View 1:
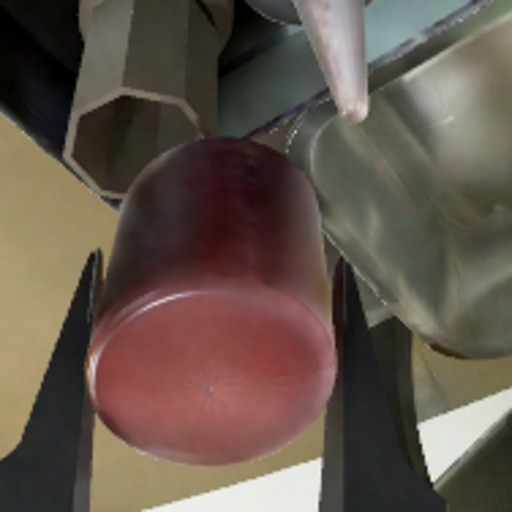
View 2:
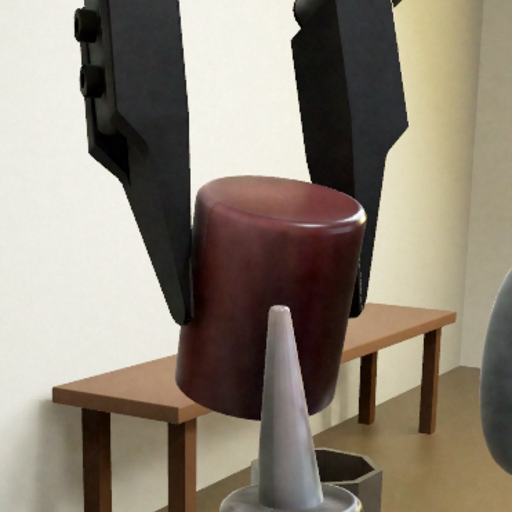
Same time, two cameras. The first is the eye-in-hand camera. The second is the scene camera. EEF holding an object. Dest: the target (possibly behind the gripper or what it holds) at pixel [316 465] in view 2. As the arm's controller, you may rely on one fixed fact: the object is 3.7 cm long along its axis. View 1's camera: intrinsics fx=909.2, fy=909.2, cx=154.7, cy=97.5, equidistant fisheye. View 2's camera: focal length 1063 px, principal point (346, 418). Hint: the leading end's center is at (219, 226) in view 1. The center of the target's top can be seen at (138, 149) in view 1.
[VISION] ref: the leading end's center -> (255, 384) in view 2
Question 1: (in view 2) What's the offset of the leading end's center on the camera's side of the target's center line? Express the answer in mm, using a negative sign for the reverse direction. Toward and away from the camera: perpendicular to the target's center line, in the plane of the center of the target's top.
6.0

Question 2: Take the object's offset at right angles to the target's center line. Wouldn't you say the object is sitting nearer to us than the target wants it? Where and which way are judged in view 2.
Yes

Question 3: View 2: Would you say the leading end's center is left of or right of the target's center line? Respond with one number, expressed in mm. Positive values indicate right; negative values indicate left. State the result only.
-12.4

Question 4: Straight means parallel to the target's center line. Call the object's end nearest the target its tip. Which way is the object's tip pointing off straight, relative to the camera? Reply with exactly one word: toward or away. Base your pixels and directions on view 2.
away

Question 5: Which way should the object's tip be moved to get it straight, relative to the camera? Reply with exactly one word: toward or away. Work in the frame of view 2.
toward
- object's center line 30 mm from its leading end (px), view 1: (218, 351)
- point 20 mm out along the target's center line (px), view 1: (129, 234)
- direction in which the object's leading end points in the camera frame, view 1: [0.06, -0.41, 0.91]
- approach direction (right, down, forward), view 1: [0.06, -0.61, 0.79]
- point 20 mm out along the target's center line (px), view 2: (319, 368)
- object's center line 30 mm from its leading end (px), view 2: (274, 233)
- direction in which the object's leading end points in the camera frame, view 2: [-0.15, 0.89, 0.44]
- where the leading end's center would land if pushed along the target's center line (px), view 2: (253, 473)
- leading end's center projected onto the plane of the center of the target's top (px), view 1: (219, 151)
